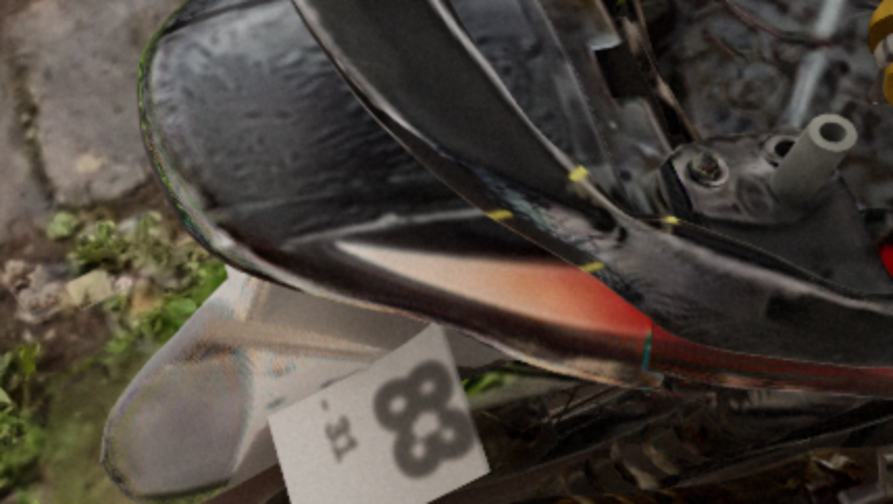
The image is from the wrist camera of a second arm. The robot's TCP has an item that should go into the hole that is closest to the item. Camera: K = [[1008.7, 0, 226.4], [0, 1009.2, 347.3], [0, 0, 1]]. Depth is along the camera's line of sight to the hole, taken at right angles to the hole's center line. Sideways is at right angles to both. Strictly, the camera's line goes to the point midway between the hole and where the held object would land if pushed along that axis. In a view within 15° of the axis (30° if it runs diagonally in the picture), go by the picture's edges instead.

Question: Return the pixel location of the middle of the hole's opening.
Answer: (832, 132)

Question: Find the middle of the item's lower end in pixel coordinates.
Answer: (880, 97)

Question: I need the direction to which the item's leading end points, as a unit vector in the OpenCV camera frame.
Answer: [0.28, 0.38, 0.88]

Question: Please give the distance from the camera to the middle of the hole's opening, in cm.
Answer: 39.8 cm

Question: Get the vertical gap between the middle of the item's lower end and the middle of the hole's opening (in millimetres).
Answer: 20.4 mm

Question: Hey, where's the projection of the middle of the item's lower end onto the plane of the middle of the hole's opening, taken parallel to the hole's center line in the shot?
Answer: (849, 136)

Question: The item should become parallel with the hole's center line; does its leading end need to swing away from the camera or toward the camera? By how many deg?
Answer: Hard to tell from this view: somewhere between 20.0 degrees toward and 9.0 degrees away. A closer look or another angle would help.

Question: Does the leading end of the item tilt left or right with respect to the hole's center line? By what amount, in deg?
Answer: Can't tell exactly from this view: somewhere between 0.0 degrees and 29.0 degrees right. I'd look again from closer, or from another side.

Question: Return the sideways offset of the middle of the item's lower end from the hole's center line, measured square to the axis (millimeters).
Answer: 5.1 mm
